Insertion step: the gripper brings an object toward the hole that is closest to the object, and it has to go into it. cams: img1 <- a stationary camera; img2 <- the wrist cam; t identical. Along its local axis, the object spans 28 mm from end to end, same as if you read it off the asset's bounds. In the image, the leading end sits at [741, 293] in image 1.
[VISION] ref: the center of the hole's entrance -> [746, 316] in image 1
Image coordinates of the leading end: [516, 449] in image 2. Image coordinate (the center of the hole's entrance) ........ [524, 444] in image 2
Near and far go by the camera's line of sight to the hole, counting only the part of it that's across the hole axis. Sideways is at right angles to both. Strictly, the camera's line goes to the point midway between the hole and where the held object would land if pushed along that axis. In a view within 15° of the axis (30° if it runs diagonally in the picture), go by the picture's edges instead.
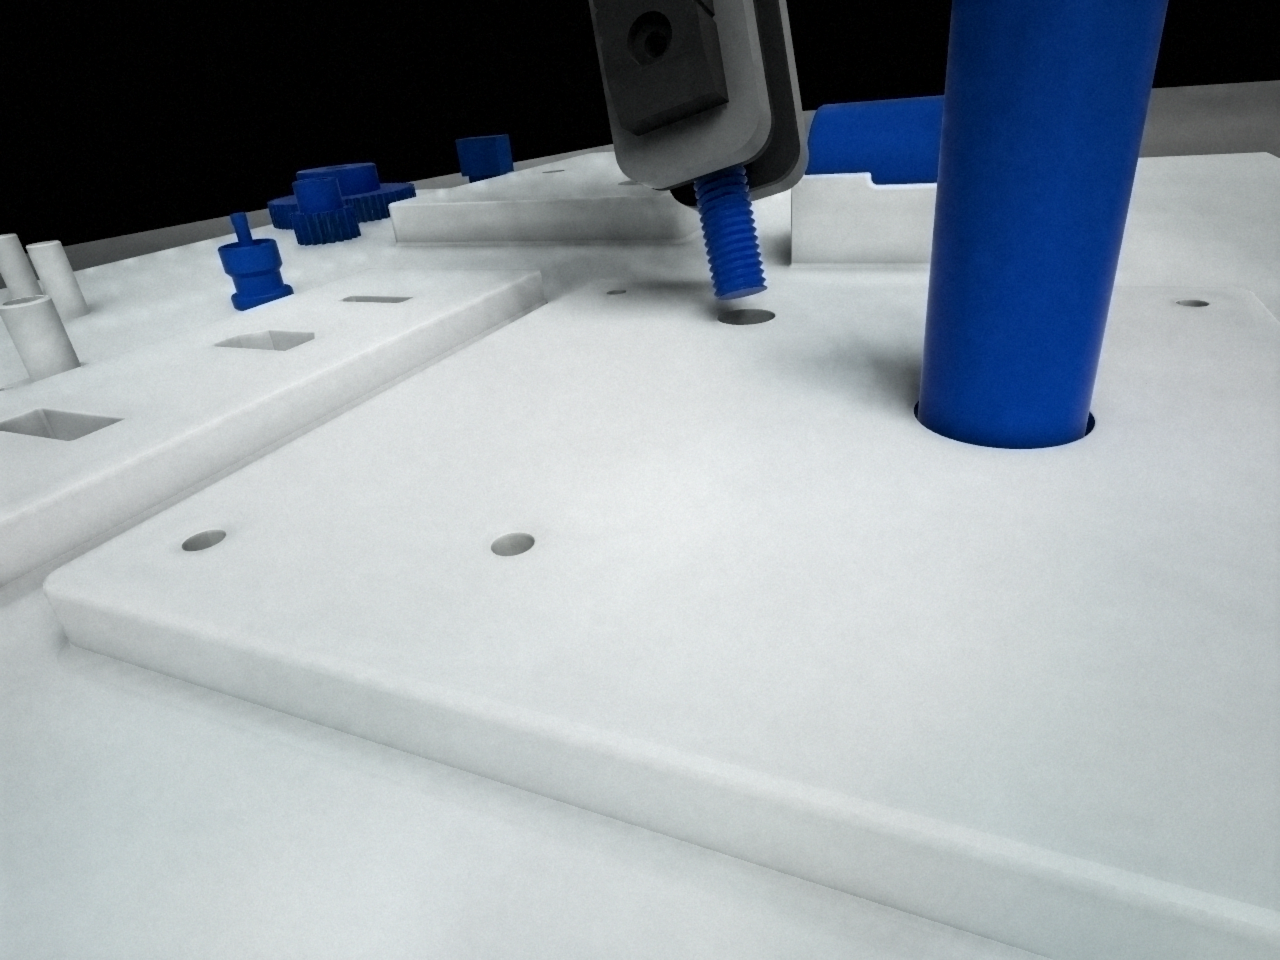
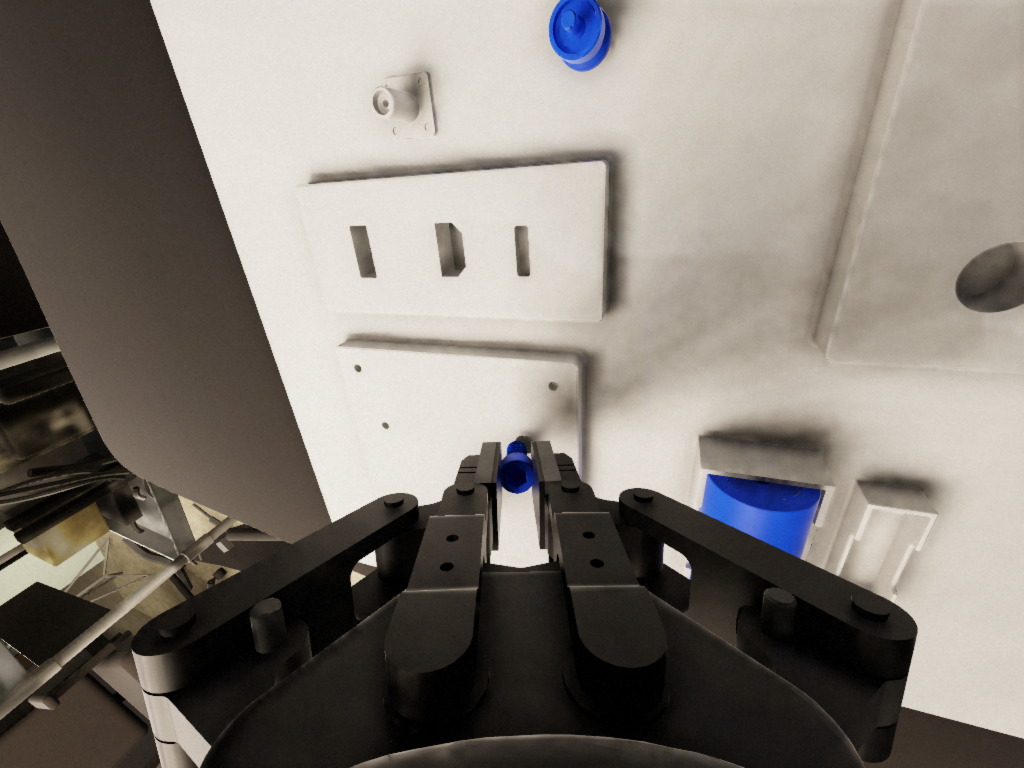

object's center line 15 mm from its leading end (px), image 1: [722, 196]
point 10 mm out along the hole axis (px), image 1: [744, 251]
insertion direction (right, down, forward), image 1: [0.09, 0.89, 0.46]
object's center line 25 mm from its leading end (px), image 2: [516, 473]
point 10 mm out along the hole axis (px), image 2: [517, 458]
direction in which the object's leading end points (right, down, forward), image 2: [0.01, -0.20, 0.98]
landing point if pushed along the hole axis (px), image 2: [519, 444]
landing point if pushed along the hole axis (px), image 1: [741, 320]
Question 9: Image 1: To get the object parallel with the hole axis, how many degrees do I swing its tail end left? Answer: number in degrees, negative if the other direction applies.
-9
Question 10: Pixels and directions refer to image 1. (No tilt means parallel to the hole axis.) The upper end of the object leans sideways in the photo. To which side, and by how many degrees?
Left, 9°
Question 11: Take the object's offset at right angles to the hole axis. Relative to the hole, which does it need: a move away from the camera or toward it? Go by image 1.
away
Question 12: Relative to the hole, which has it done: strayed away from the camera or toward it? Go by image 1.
toward
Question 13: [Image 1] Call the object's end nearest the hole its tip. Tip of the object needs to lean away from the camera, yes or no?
Yes
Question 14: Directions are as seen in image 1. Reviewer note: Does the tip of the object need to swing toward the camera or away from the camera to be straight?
The tip needs to swing 23° away from the camera.
